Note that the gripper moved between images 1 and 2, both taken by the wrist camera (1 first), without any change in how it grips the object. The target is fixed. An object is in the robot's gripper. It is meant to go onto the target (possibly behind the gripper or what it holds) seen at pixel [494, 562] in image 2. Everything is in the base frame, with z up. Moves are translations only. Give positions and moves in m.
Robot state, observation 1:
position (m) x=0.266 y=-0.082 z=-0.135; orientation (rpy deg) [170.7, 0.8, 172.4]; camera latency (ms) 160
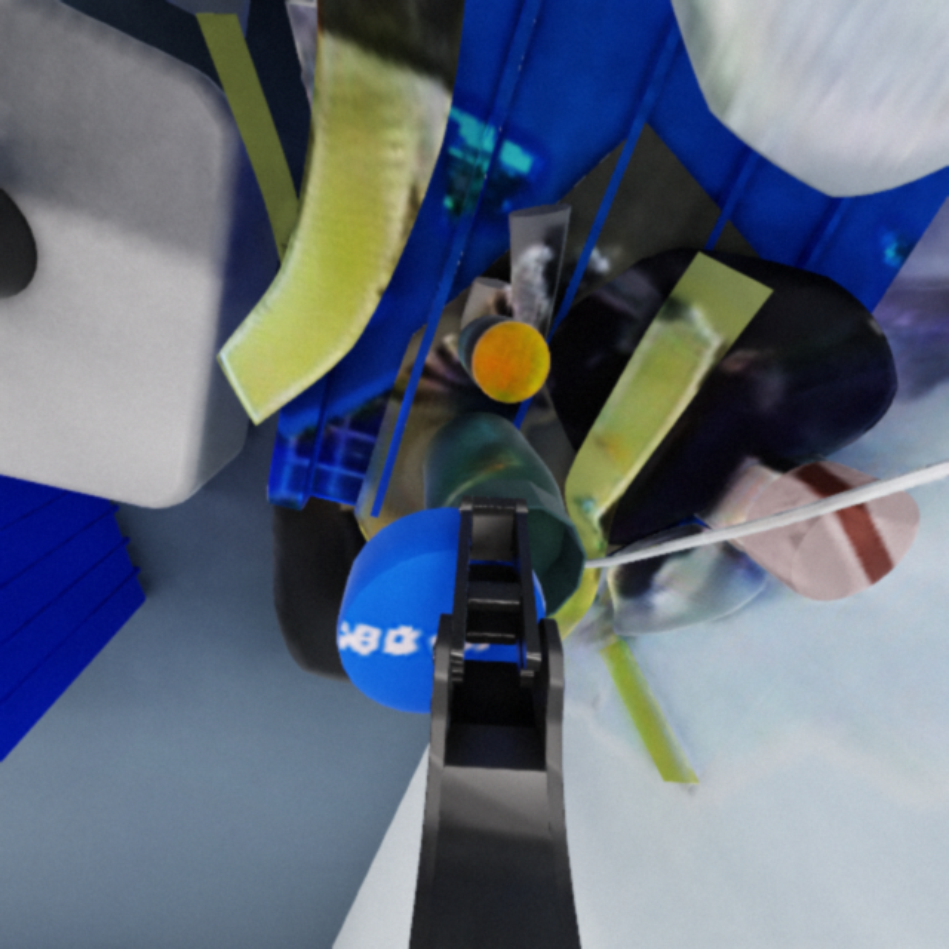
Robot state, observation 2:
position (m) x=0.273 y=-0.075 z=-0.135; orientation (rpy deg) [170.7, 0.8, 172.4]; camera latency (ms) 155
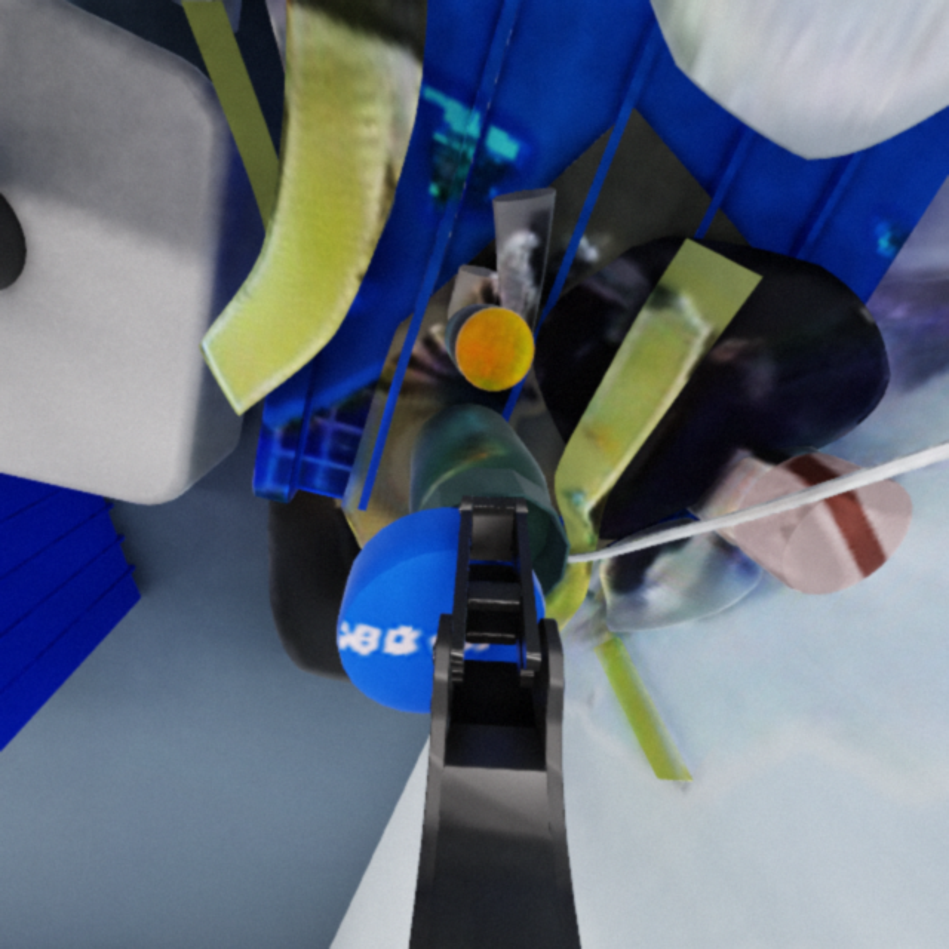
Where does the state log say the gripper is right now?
x=0.273 y=-0.075 z=-0.135
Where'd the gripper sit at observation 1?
x=0.266 y=-0.082 z=-0.135
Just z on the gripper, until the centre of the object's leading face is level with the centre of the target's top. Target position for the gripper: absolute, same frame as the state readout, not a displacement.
x=0.273 y=-0.075 z=-0.144
